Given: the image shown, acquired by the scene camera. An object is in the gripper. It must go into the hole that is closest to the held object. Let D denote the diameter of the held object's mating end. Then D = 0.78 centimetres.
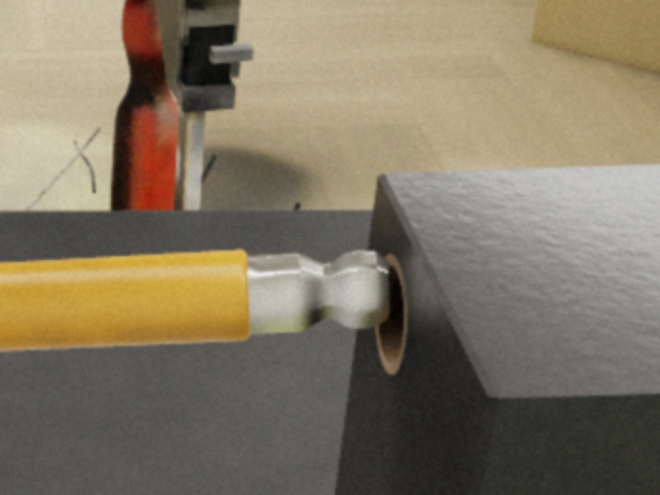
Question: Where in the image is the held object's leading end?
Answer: x=388, y=288

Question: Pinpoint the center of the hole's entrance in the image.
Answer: x=390, y=314

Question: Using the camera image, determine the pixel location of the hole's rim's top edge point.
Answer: x=389, y=264

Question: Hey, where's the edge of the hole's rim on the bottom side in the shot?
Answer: x=390, y=364

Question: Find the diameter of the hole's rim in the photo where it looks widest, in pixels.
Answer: 99

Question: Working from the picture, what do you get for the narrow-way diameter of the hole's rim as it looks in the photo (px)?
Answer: 26

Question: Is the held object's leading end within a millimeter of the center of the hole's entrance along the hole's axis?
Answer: Yes

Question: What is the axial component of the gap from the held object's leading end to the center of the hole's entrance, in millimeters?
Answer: 1

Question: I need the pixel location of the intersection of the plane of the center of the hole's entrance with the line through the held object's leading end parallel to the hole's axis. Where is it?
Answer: x=399, y=287

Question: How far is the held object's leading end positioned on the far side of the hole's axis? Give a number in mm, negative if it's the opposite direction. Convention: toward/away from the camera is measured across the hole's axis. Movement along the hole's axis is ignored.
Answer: -3

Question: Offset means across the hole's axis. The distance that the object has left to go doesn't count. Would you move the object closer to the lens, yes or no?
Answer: No

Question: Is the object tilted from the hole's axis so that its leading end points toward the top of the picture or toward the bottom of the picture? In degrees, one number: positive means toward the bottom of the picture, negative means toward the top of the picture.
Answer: -1

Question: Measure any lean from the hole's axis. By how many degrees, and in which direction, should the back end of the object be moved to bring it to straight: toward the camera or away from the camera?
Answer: 11°, toward the camera

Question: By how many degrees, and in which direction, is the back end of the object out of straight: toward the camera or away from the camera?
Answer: 11°, away from the camera
